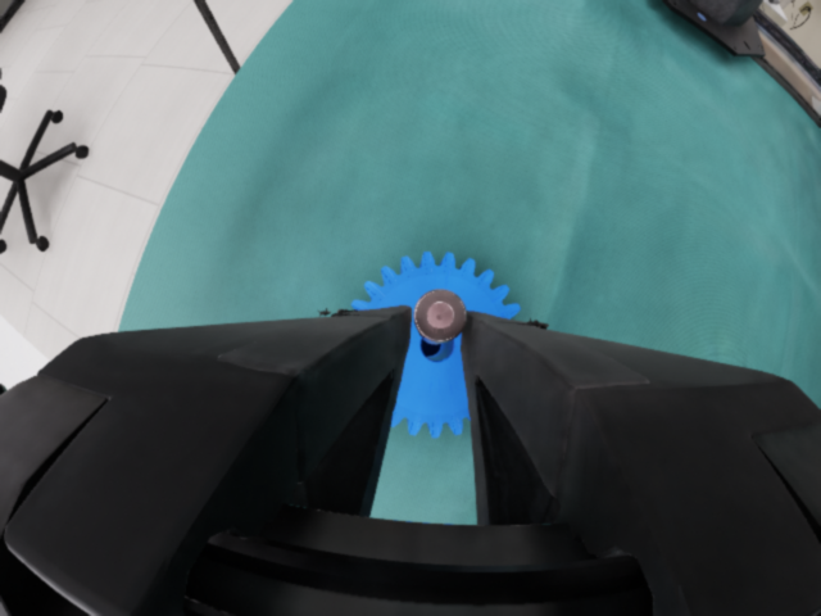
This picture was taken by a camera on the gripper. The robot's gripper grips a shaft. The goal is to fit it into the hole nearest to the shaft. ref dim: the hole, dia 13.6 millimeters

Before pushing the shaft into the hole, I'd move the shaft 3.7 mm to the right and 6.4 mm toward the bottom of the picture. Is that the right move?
Not yet. Swing the shaft's tail end 5° to the right, pivoting on its leading end. Then make that move, and slide it straight in.
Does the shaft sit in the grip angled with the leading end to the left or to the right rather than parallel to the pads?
Left
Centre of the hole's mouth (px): (437, 344)
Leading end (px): (435, 327)
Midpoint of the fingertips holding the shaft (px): (437, 320)
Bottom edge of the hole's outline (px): (437, 360)
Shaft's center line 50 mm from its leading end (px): (440, 315)
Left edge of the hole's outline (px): (421, 344)
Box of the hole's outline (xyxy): [421, 328, 453, 360]
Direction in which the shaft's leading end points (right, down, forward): [0.04, 0.10, 0.99]
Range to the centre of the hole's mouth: 16.0 cm
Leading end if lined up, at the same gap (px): (445, 345)
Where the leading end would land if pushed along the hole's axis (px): (428, 329)
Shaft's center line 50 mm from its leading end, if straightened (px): (458, 319)
